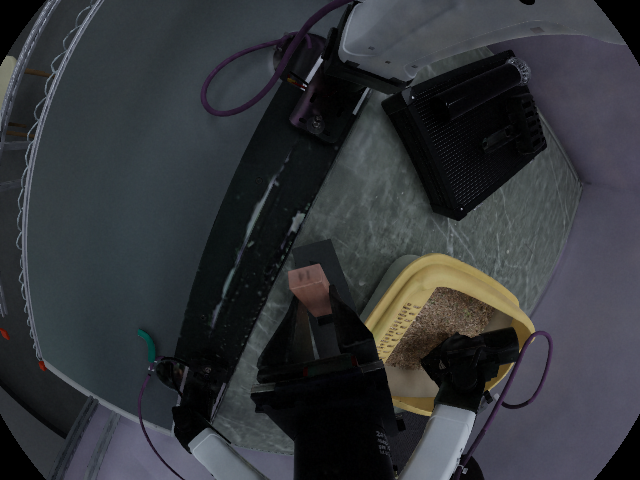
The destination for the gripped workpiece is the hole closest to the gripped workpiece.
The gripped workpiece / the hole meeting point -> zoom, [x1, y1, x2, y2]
[240, 230, 360, 350]
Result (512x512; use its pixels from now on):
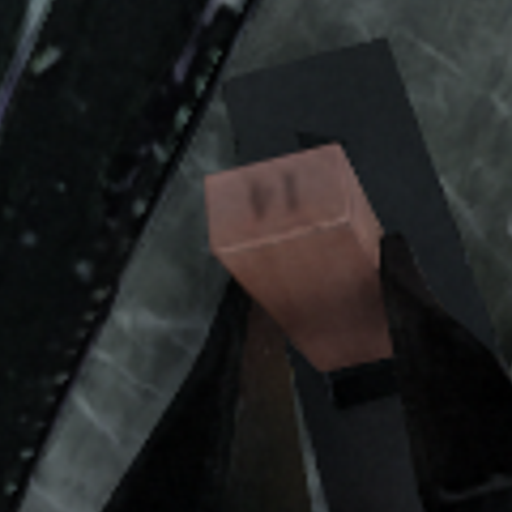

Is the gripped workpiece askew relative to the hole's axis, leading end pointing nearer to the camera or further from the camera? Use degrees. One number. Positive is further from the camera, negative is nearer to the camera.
+4

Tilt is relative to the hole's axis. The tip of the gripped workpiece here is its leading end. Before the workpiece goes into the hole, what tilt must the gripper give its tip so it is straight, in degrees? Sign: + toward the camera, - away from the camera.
+4°

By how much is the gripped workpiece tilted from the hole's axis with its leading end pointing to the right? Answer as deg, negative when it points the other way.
+8

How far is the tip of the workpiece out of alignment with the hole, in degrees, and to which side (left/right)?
8 degrees, right

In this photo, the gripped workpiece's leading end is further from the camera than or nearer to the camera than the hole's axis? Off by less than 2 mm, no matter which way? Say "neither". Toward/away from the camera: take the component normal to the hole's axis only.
Further

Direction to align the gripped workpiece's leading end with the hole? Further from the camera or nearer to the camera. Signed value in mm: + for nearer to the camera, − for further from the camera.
+3

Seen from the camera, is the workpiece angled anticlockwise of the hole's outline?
No

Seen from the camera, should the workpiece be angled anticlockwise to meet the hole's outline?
Yes
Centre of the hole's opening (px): (381,362)
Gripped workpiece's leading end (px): (365,331)
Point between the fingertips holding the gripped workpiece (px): (337,304)
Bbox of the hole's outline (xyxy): [316, 315, 447, 411]
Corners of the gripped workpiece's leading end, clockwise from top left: (308,313), (412,288), (425,350), (318,374)
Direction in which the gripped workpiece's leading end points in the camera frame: [0.22, 0.54, 0.81]

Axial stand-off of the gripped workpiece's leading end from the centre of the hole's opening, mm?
Unclear at this size: roughly 4 to 32 mm. A closer look would help.
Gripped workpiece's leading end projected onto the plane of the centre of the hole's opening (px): (370,352)
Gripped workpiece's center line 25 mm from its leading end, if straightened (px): (355,284)
